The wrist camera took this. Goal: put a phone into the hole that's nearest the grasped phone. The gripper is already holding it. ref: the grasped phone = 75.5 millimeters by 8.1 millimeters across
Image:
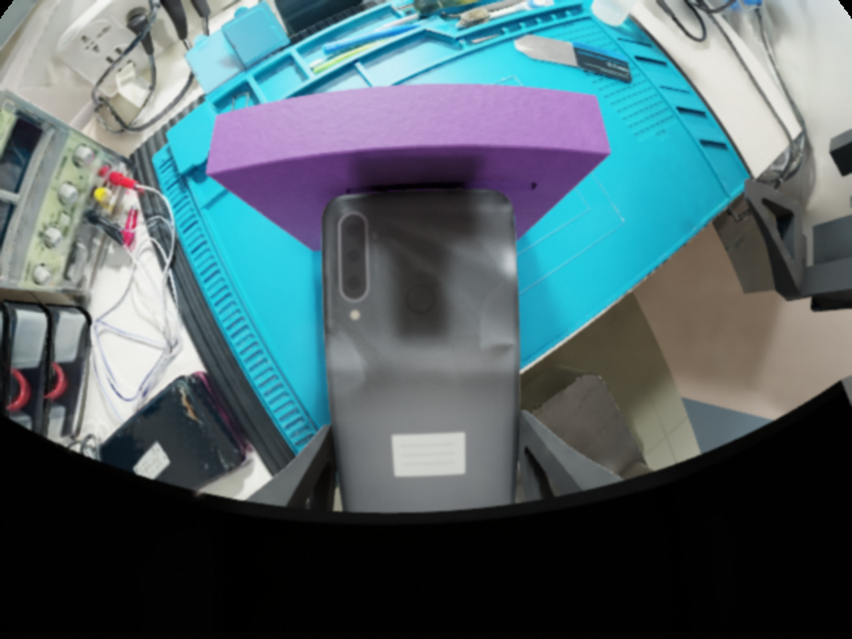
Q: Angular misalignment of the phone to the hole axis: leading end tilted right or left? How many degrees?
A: 0.8° right

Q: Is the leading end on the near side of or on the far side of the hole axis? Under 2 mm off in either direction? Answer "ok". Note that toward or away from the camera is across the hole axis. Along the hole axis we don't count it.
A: ok

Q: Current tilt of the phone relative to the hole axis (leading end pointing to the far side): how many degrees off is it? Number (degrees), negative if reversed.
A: -3.9

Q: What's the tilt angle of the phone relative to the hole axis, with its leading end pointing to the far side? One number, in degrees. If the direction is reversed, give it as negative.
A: -3.9

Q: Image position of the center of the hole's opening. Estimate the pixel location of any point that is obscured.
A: [443, 186]

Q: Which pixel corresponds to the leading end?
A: [416, 191]

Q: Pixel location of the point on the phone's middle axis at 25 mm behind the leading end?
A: [419, 253]

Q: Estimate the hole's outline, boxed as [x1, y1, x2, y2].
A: [344, 182, 539, 196]

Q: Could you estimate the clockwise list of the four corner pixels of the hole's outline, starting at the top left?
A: [344, 188], [539, 182], [532, 190], [349, 196]

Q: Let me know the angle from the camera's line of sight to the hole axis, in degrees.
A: 67.5

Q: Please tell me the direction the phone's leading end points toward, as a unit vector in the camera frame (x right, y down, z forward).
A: [-0.04, -1.00, -0.04]

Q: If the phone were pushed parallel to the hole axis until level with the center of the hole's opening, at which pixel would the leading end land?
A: [416, 187]
